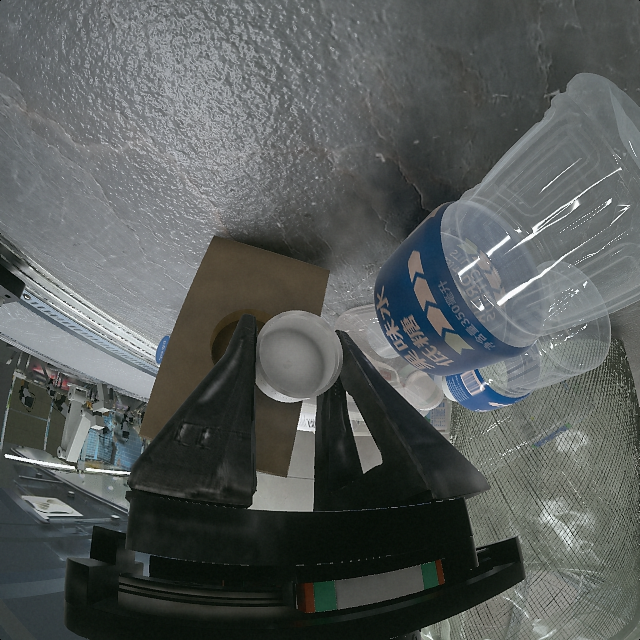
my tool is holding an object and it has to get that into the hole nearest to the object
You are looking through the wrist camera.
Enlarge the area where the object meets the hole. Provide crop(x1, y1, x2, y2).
crop(210, 300, 420, 510)
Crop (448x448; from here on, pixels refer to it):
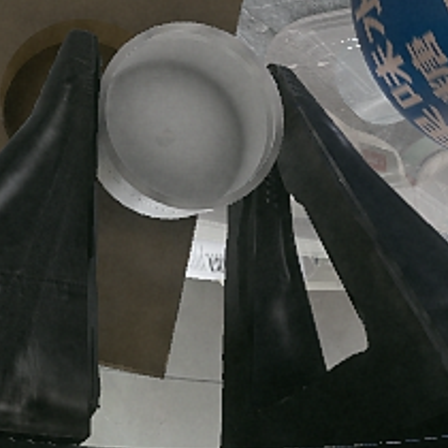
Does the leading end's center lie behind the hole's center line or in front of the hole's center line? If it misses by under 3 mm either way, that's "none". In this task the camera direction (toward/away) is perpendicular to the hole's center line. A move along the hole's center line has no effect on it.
in front
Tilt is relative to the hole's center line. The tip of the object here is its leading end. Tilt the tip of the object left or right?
Right
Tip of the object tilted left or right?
Left
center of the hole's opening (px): (86, 98)
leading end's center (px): (165, 138)
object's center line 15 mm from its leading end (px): (185, 120)
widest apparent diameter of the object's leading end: 161 px
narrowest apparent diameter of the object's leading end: 152 px
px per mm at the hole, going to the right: 4.8
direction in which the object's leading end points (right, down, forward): [-0.31, 0.33, 0.89]
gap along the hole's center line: 0.0144 m
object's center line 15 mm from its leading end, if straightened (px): (181, 115)
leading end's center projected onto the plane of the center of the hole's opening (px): (153, 155)
